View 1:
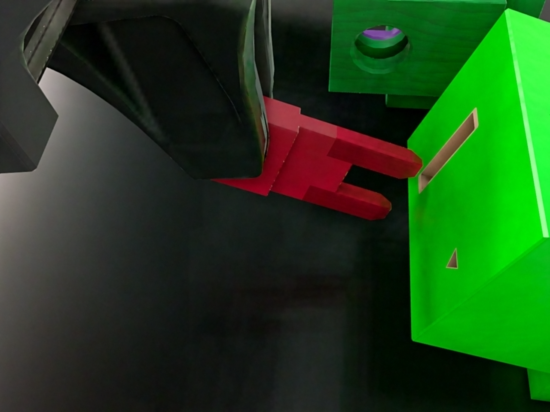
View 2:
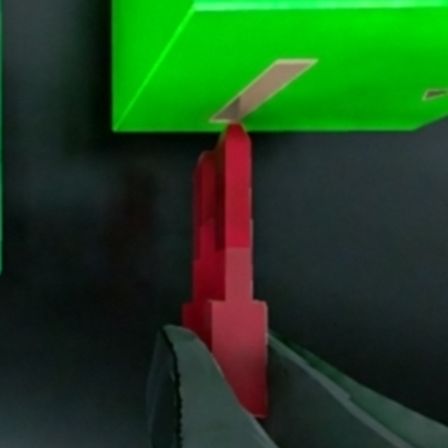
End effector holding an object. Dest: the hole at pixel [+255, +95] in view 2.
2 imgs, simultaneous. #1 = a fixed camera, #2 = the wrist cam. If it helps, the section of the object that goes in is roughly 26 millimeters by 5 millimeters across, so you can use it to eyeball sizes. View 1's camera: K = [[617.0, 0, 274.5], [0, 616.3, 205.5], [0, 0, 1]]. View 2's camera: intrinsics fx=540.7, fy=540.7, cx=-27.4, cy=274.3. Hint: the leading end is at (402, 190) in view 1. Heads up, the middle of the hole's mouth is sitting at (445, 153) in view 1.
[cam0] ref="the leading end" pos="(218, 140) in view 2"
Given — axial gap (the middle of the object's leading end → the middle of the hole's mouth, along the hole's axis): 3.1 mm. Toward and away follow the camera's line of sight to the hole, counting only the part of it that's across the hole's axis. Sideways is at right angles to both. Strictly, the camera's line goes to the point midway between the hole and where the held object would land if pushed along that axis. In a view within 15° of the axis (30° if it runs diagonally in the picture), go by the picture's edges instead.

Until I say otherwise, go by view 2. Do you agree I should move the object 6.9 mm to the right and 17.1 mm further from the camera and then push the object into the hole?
Not yet. That move goes the wrong way. Twist the object 7° clockwise, as seen from its back end. Shift the object 6.9 mm to the right and 17.1 mm nearer to the camera. Then push it straight in.
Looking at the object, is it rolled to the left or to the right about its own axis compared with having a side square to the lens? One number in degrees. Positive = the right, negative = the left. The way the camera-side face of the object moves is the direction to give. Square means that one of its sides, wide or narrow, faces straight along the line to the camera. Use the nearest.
15
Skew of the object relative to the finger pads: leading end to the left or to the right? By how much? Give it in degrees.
0°
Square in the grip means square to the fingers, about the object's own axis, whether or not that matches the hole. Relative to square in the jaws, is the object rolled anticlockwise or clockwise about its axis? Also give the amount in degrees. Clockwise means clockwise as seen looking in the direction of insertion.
6° anticlockwise
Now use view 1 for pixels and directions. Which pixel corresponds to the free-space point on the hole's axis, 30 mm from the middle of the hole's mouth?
(338, 121)
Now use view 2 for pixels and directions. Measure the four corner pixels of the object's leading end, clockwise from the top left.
(226, 121), (245, 121), (212, 156), (196, 156)
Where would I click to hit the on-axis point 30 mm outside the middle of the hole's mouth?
(258, 253)
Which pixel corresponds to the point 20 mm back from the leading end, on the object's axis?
(219, 229)
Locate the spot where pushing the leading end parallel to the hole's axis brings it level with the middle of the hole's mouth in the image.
(218, 127)
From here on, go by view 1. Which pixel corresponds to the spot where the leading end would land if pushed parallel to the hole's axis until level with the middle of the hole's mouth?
(412, 193)
